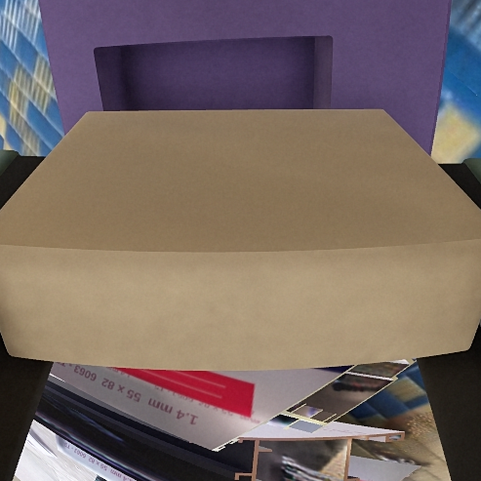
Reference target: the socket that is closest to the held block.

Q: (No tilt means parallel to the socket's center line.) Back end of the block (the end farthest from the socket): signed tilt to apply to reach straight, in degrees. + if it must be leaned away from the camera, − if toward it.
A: 9°
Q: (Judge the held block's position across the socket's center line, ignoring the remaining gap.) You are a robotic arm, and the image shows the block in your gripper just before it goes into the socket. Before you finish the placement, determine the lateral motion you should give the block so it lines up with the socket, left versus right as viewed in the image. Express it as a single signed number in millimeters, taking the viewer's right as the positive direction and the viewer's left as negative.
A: -3.7 mm
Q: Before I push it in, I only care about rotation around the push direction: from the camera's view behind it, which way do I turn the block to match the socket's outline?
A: Counterclockwise
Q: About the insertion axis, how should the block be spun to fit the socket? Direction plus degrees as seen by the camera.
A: CCW 2°
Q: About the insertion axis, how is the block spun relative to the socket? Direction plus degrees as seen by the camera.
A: CW 2°
